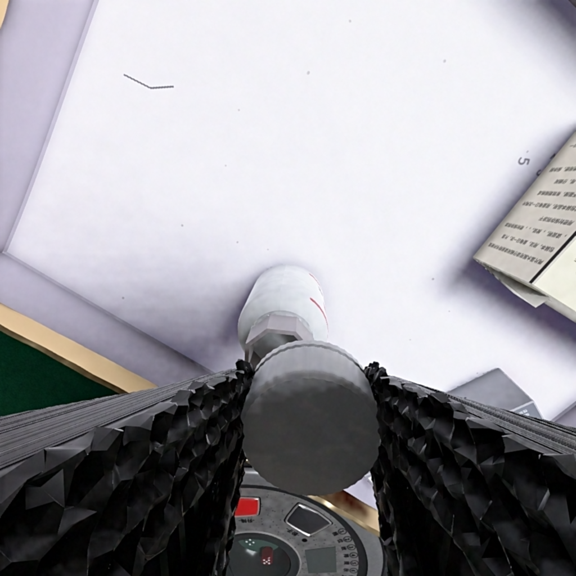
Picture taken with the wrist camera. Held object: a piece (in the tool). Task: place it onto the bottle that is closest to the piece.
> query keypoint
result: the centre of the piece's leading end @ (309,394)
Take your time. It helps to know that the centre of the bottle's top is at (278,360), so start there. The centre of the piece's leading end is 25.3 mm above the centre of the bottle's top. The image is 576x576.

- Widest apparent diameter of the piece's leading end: 122 px
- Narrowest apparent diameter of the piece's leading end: 107 px
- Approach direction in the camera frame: [0.05, -0.33, 0.94]
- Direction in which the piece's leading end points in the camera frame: [0.07, -0.24, 0.97]
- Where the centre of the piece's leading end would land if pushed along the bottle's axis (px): (308,343)
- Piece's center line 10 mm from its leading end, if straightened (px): (310,425)
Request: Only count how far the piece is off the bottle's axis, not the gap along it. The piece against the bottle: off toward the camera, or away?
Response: toward the camera
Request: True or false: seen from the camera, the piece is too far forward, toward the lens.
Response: True
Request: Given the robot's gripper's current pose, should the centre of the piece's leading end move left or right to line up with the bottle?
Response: Left
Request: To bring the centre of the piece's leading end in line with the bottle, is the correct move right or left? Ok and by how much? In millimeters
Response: 9.4 mm left
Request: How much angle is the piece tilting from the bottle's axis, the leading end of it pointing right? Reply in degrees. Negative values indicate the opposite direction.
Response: +1
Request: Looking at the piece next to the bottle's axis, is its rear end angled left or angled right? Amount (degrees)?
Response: 1° left
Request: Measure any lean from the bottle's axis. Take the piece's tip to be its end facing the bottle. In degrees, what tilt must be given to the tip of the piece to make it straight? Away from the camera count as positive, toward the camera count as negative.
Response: -5°
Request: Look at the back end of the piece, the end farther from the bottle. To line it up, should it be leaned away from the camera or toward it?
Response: Away
